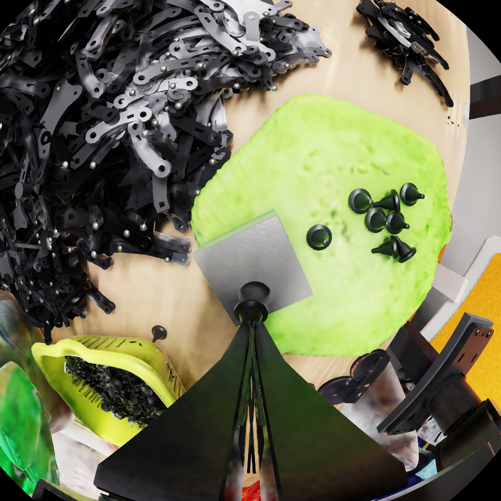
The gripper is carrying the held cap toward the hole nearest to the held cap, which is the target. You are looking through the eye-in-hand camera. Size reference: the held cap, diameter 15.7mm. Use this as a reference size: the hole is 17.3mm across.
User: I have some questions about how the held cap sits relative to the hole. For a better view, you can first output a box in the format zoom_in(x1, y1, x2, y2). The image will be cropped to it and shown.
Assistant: zoom_in(220, 260, 320, 360)
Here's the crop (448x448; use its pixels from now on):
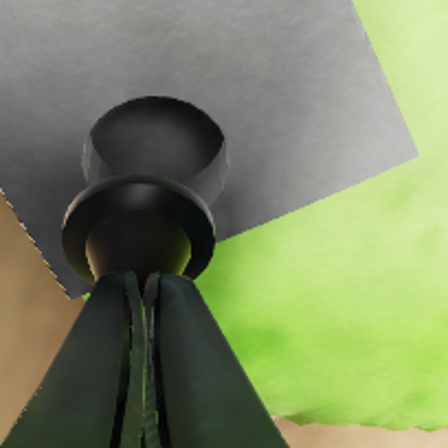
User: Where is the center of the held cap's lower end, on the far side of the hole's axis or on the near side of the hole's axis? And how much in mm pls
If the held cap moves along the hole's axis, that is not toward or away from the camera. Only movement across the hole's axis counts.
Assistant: Far side, 0.1 mm
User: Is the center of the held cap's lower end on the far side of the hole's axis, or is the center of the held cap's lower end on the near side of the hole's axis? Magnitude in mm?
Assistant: Far side, 0.1 mm
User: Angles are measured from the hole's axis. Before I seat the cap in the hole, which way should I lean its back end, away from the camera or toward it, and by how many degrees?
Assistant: Toward the camera, by 9 degrees.
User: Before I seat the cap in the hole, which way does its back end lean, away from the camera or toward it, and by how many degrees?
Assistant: Away from the camera, by 9 degrees.
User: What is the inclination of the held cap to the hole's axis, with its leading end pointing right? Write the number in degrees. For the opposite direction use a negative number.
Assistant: -1
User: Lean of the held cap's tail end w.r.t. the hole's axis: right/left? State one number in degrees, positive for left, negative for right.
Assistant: -1
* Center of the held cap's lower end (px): (138, 226)
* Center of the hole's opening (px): (156, 163)
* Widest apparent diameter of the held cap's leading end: 150 px
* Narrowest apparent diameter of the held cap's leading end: 112 px
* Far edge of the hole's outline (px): (152, 226)
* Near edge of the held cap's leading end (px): (142, 167)
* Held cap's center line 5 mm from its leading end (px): (137, 258)
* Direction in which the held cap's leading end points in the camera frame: [0.03, -0.43, 0.90]
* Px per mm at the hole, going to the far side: 7.5
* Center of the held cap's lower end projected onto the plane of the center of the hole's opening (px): (143, 163)
